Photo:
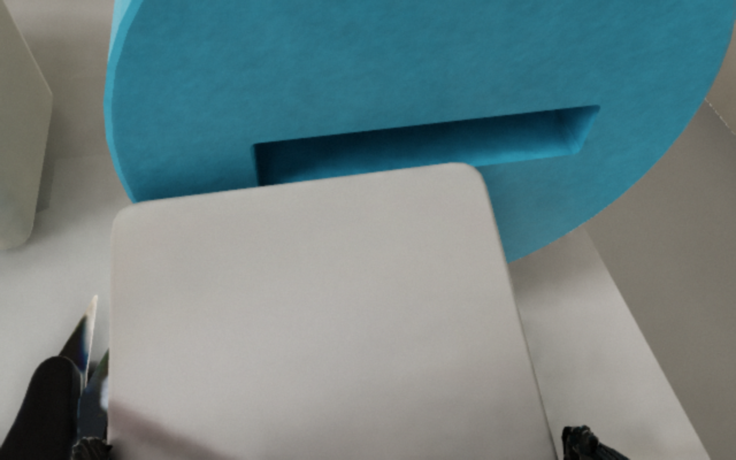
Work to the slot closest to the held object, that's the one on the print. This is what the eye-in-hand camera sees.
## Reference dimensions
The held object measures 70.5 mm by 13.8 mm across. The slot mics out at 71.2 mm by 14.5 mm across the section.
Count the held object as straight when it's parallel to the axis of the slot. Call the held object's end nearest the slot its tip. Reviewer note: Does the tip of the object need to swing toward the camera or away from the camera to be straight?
The tip needs to swing 13° away from the camera.
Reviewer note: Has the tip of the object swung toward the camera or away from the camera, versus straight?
The tip has swung 13° toward the camera.
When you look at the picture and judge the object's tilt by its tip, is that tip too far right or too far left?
The tip is too far right.
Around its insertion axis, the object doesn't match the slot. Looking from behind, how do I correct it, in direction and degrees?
Clockwise by 3°
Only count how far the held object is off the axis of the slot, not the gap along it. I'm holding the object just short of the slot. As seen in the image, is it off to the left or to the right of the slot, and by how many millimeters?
To the left, 27 mm
